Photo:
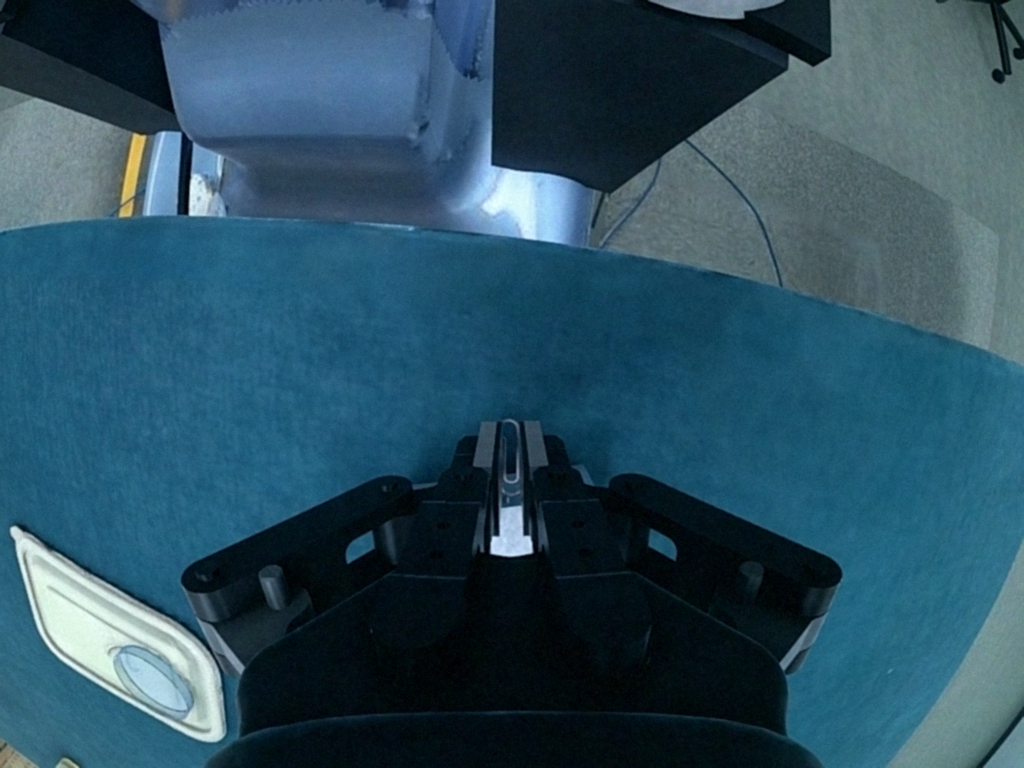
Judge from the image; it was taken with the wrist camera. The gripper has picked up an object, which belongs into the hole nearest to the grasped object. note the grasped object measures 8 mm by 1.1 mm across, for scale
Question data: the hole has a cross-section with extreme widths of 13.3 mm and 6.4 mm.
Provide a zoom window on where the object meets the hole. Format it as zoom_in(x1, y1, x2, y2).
zoom_in(420, 400, 550, 530)
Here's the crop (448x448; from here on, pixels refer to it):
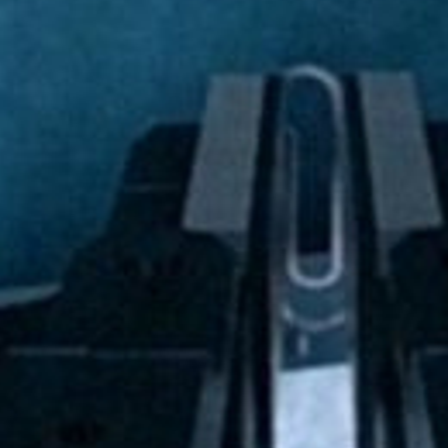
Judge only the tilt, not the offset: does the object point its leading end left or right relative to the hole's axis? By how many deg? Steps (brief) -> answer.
Leading end at [315, 330]
20 mm back along its center line: [312, 144]
If it were straight, that would be at [292, 147]
The difference has a component of 20.6 px right
At about 10.12 px/mm, that's 20.6 / 10.12 = 2.0 mm
Its tail end leans asin(2.0 / 20) = 6° that way, so its leading end points left
=> left, 6°
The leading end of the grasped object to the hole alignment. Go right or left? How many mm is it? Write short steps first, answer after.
Leading end at [315, 330], hole at [243, 350]
Gap along the axis ≈ 2.3 mm
Pushed straight in, it lands at [317, 350]
Its miss has a component of 73.5 px right
Scale that way ≈ 9.65 px/mm
Offset = 73.5 / 9.65 = 7.6 mm
=> left, 7.6 mm
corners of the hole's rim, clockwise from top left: [181, 344], [305, 330], [308, 356], [179, 371]
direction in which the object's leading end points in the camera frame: [0.01, 0.98, 0.18]
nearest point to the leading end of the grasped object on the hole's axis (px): [240, 330]
